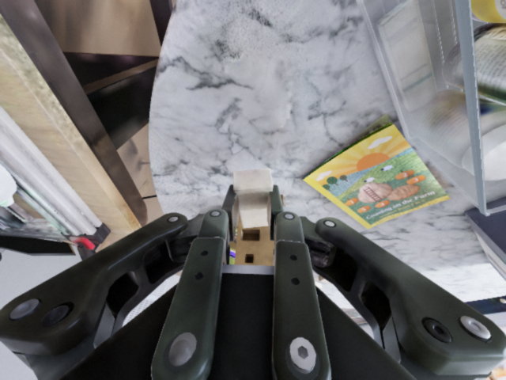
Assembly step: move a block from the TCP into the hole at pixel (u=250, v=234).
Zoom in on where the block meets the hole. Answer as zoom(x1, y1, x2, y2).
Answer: zoom(190, 160, 300, 270)
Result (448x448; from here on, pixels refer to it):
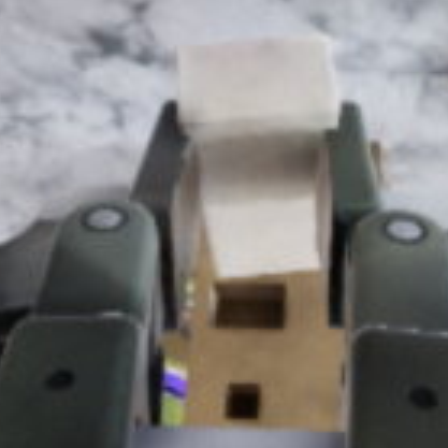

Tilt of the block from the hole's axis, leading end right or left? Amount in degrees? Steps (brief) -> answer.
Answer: Leading end at (266, 245)
50 mm back along its center line: (260, 150)
If it were straight, that would be at (251, 152)
The difference has a component of 8.5 px right
At about 5.38 px/mm, that's 8.5 / 5.38 = 1.6 mm
Its tail end leans asin(1.6 / 50) = 2° that way, so its leading end points left
So: 2° left

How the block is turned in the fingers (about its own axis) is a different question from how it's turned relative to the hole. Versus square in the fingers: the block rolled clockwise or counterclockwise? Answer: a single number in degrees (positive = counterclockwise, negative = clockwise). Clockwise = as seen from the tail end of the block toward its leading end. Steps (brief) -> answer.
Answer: Across its leading end, its midline runs from (215, 250) to (317, 240)
Square in the fingers, that would run from (215, 244) to (318, 247)
So it's rolled about 7° counterclockwise
So: 7

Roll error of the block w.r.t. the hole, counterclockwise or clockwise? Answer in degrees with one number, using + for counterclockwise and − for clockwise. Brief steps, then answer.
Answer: Across its leading end, its midline runs from (215, 250) to (317, 240)
Matched to the hole, that would run from (215, 244) to (318, 247)
So it's rolled about 8° counterclockwise
So: 8

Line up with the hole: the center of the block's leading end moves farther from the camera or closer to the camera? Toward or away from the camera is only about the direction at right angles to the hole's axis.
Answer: farther

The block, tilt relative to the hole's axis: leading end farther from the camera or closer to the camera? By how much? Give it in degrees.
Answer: 0°
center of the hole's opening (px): (247, 305)
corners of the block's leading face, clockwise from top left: (213, 222), (313, 213), (321, 269), (217, 279)
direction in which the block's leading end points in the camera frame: [0.03, 0.49, 0.87]

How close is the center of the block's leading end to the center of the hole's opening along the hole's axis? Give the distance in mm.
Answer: Hard to tell at this size: roughly 66 to 93 mm. A closer look would help.
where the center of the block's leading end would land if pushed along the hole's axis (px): (279, 327)
